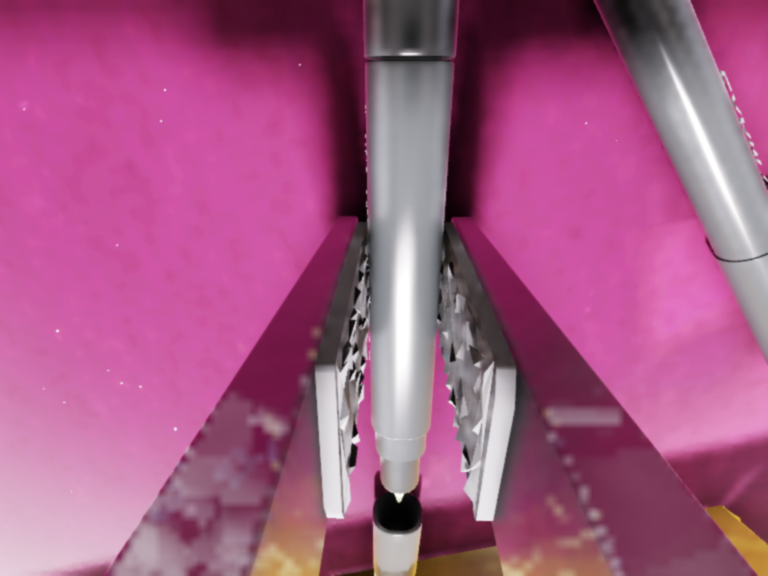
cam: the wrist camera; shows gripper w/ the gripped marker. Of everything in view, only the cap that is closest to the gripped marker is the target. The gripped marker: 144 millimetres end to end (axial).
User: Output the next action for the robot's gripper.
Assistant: Shift the gripped marker 2 mm toward the camera. Then push it straight in.
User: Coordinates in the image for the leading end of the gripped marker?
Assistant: (399, 500)
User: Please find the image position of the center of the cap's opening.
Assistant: (397, 510)
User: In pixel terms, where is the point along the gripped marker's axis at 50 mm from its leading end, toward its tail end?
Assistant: (402, 348)
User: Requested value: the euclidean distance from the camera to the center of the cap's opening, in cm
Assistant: 13.0 cm
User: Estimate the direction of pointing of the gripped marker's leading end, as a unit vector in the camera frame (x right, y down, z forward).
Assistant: [0.00, 0.90, 0.44]
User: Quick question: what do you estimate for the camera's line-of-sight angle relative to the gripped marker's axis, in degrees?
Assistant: 37°
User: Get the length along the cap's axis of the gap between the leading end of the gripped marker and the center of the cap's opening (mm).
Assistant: 1 mm
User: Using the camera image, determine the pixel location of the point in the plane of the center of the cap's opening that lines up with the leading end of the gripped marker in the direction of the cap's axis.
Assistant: (398, 502)
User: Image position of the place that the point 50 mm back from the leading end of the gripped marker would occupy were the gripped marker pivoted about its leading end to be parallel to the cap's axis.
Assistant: (407, 345)
